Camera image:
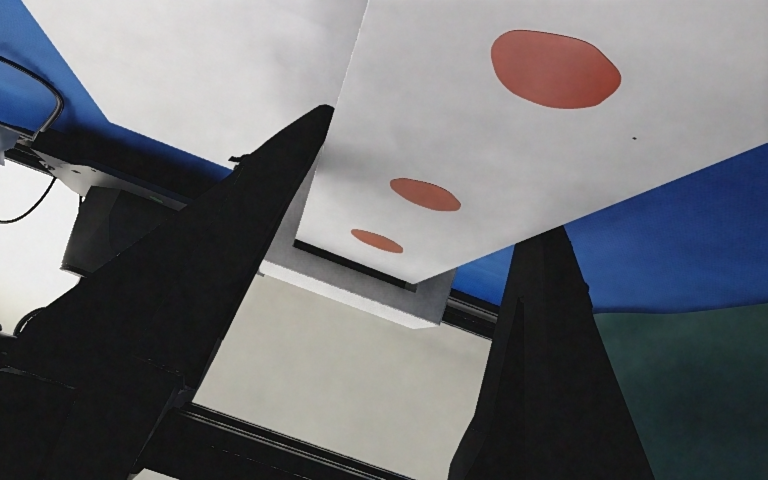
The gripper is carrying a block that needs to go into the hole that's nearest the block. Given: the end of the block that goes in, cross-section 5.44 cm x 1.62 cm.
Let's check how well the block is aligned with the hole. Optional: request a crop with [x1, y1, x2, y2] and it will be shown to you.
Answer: [210, 20, 570, 380]
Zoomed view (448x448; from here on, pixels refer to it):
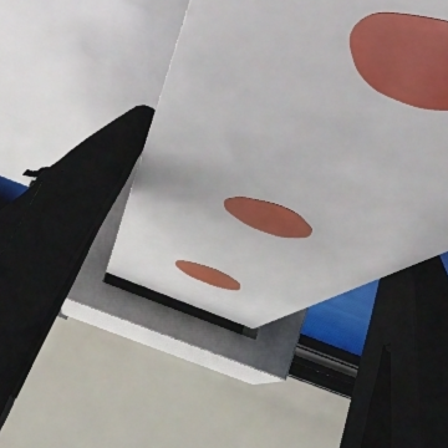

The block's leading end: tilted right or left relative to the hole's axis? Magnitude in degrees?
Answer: 0 deg

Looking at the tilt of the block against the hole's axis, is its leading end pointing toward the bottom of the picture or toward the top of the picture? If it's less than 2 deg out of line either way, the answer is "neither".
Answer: neither

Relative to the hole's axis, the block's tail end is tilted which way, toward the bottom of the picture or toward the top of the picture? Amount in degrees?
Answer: 0 deg

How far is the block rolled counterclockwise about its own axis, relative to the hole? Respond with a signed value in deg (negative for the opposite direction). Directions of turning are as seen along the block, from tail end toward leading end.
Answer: 0
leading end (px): (188, 279)
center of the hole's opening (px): (189, 285)
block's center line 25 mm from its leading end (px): (202, 265)
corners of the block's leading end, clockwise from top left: (122, 229), (267, 286), (252, 329), (105, 272)
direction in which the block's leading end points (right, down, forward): [-0.21, 0.18, 0.96]
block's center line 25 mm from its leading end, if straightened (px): (201, 265)
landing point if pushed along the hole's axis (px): (185, 282)
